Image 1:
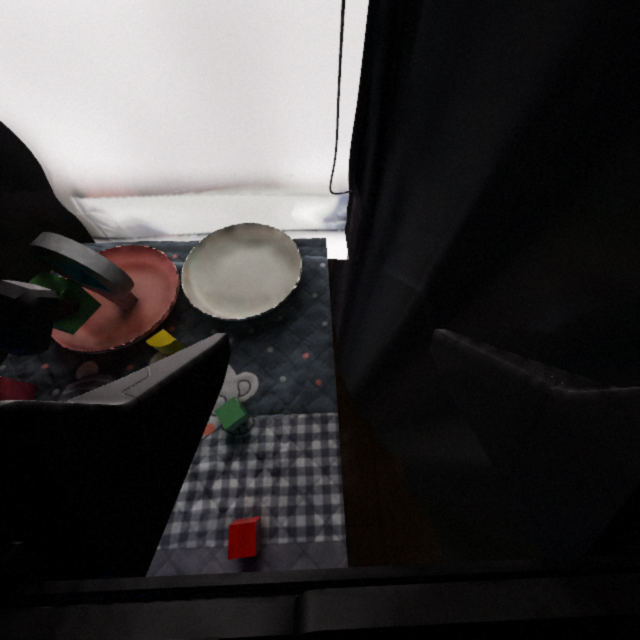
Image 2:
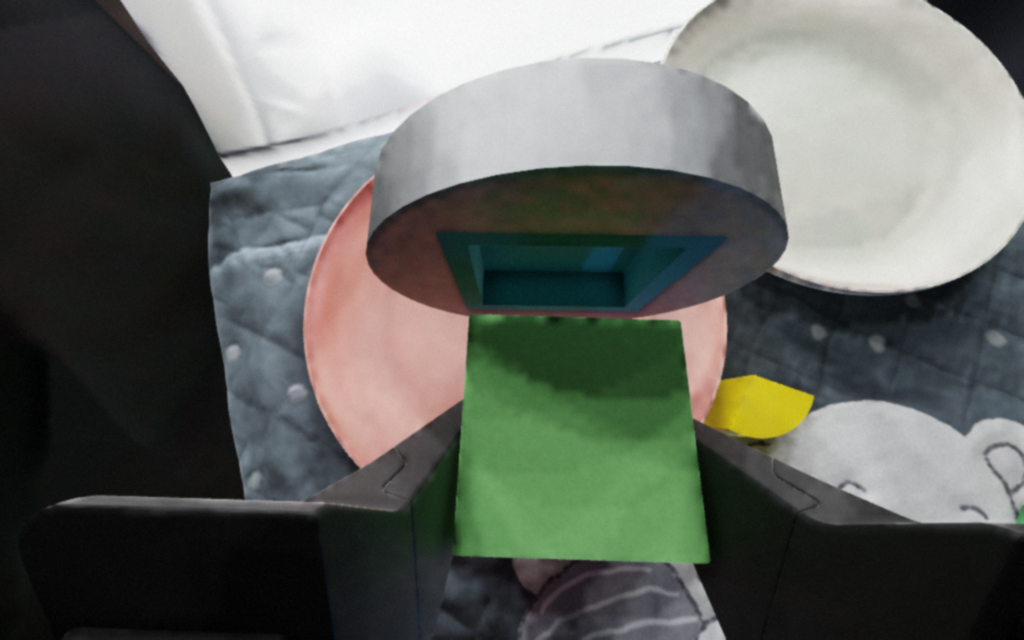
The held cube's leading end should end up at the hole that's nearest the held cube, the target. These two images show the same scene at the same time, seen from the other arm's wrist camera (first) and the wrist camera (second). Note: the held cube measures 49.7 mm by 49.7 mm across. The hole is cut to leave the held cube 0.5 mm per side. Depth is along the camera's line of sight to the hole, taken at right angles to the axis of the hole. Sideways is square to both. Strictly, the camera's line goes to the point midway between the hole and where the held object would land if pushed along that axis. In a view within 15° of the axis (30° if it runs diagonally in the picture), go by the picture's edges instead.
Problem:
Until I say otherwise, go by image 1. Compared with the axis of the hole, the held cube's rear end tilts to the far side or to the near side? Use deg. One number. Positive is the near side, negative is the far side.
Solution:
3

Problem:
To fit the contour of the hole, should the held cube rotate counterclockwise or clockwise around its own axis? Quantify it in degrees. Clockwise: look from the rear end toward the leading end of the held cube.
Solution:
0 deg

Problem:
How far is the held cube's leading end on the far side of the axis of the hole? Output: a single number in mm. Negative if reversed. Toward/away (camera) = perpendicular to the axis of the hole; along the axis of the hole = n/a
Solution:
2.8

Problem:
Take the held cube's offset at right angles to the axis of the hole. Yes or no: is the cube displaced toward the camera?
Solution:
No

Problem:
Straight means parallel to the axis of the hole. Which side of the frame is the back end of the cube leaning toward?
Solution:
Left

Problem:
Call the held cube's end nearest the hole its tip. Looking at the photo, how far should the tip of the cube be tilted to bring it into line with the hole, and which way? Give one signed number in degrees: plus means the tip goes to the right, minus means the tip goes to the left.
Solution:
-5°

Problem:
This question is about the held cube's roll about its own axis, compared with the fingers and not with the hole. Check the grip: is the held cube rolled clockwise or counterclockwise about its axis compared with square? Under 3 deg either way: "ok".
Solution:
ok

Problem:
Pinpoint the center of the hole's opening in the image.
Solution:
(80,276)

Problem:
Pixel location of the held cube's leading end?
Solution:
(73,288)

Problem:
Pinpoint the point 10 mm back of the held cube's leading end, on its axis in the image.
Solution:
(67,294)

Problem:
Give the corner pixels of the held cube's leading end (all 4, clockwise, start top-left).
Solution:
(41,270), (75,280), (102,305), (72,295)

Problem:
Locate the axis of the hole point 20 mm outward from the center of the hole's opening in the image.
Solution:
(69,288)

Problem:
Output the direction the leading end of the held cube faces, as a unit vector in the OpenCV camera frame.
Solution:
[0.30, -0.80, 0.52]

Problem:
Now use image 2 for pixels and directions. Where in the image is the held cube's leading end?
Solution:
(561,345)

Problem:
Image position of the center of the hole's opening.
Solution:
(562,282)

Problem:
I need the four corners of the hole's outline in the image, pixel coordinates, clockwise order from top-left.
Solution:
(467,244), (687,248), (624,307), (482,304)

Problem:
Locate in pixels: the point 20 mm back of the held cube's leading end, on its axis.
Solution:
(562,415)

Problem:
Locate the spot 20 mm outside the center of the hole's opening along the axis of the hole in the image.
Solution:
(564,350)

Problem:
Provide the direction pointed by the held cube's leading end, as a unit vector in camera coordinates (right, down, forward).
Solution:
[0.03, -0.94, 0.34]

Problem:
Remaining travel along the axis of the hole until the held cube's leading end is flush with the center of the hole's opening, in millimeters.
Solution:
17.9 mm

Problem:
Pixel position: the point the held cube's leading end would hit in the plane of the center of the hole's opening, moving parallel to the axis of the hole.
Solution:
(560,287)

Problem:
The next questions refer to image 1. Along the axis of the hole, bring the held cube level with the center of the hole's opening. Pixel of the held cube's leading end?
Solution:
(82,277)

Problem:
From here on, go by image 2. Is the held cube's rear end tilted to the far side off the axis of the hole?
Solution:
No

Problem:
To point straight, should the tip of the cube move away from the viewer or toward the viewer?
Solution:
toward
